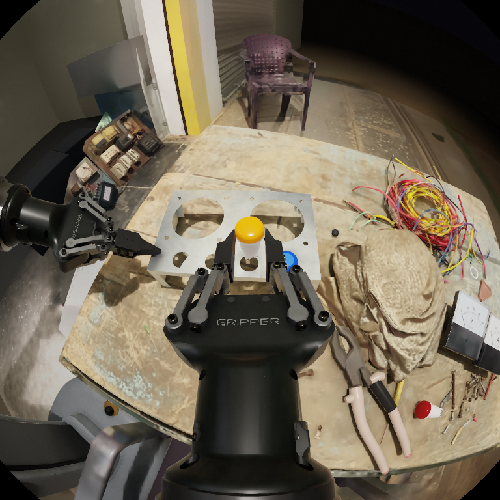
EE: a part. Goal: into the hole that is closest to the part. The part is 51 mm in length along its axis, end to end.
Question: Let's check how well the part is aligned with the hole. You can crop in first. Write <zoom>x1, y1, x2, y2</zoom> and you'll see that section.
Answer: <zoom>210, 200, 310, 300</zoom>
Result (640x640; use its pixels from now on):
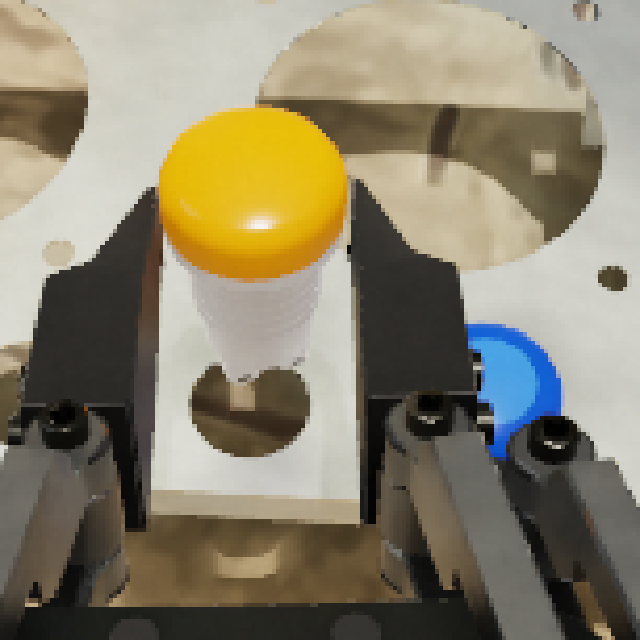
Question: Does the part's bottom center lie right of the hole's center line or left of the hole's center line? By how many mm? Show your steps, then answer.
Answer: Bottom at [258, 352], hole at [250, 403]
Gap along the axis ≈ 15.0 mm
Pushed straight in, it lands at [259, 393]
Its miss has a component of 9.8 px right
Scale that way ≈ 5.64 px/mm
Offset = 9.8 / 5.64 = 1.7 mm
Answer: 1.7 mm right
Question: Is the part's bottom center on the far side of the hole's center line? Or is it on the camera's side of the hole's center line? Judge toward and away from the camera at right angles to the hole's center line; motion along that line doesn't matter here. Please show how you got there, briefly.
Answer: Bottom at [258, 352], hole at [250, 403]
Gap along the axis ≈ 15.0 mm
Pushed straight in, it lands at [259, 393]
Its miss has a component of 9.7 px away from the camera
Scale that way ≈ 4.95 px/mm
Offset = 9.7 / 4.95 = 2.0 mm
Answer: Far side
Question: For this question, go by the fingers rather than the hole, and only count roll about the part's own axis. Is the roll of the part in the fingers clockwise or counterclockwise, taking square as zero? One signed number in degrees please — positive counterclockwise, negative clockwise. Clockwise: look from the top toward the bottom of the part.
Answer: 20
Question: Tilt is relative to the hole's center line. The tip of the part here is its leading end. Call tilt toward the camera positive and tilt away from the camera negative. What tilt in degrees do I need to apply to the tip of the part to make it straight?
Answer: -2°
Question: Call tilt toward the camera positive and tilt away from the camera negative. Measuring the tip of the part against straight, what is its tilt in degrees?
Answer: +2°
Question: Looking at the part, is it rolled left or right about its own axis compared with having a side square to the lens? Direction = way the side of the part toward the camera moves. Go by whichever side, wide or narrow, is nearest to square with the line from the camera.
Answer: Right
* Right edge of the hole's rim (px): [311, 402]
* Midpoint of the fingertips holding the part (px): [252, 187]
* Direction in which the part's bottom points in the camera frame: [0.02, 0.55, 0.84]
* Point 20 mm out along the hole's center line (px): [248, 347]
